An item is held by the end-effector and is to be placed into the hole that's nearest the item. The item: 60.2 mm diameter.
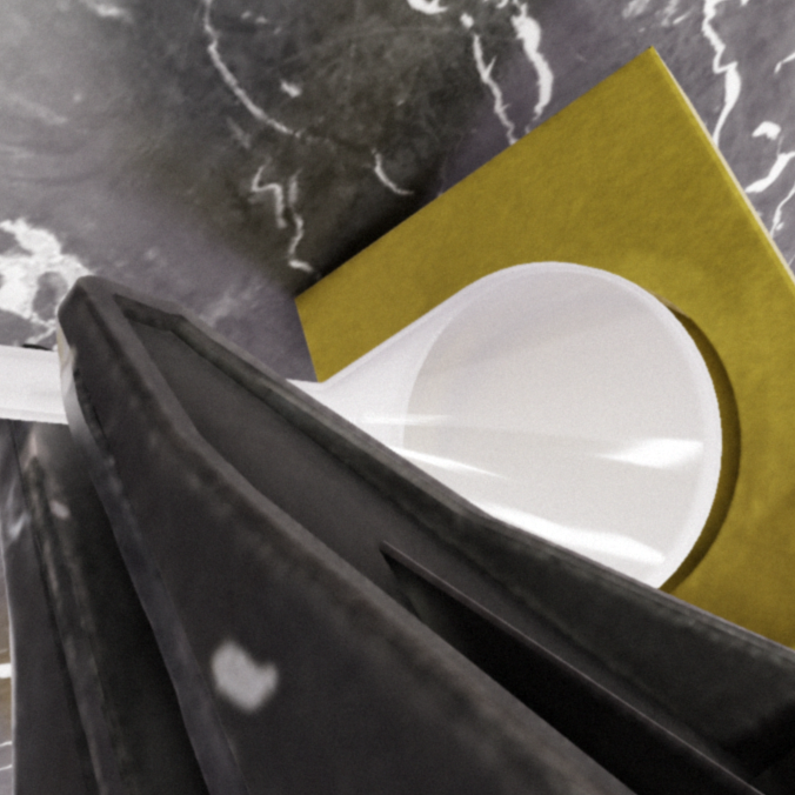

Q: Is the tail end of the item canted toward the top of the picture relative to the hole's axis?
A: No
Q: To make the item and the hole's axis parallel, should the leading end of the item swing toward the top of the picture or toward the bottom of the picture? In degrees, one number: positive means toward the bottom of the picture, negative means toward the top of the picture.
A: 7
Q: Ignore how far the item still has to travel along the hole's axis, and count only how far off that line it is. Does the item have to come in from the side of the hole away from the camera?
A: Yes
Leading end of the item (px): (542, 441)
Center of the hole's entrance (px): (557, 445)
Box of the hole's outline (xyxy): [410, 275, 739, 631]
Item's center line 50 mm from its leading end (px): (352, 420)
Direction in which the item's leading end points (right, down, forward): [0.58, 0.12, 0.81]
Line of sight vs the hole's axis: 27 degrees
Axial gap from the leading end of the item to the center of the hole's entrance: 4 mm
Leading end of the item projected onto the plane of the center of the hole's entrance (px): (554, 445)
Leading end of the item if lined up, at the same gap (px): (546, 441)
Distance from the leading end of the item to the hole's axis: 1 mm
